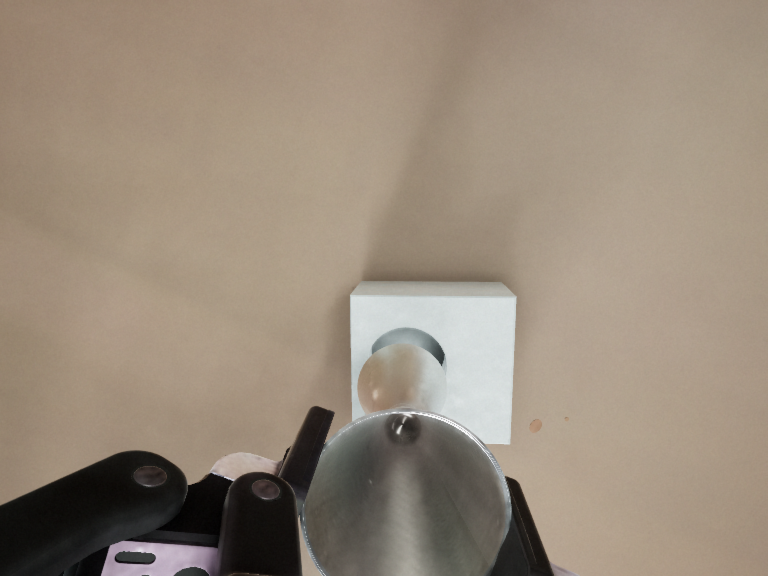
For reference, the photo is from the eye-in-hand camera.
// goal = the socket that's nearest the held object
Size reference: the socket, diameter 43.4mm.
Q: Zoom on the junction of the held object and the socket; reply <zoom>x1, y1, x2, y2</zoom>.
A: <zoom>210, 216, 570, 576</zoom>
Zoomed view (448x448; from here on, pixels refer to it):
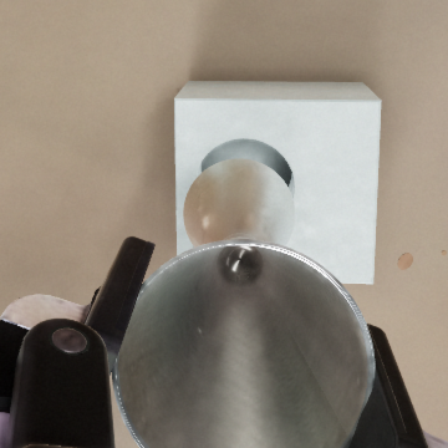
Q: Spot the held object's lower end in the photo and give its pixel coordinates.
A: (239,213)
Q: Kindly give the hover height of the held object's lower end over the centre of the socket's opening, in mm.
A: 35 mm
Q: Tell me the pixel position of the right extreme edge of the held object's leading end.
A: (294,220)
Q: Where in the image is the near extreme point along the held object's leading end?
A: (244,158)
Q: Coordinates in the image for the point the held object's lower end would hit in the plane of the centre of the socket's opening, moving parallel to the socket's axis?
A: (242,183)
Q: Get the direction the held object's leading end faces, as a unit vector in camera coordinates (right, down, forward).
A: [0.03, -0.03, 1.00]
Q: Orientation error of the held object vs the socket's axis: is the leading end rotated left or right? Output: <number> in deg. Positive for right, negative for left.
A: -2
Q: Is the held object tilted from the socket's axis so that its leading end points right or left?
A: Left
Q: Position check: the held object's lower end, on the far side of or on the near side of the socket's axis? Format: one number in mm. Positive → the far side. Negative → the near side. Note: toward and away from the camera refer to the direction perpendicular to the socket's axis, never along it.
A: -1
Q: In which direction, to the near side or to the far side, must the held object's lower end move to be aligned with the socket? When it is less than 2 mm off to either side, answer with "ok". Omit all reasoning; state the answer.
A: ok
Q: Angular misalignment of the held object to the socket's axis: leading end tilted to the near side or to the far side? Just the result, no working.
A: Far side
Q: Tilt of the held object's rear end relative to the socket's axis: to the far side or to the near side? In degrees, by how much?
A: Near side, 8°
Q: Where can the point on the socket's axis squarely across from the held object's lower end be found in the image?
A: (241,217)
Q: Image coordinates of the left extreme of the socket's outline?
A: (195,181)
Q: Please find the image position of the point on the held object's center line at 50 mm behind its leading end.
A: (240,255)
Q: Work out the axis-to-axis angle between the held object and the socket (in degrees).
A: 8°
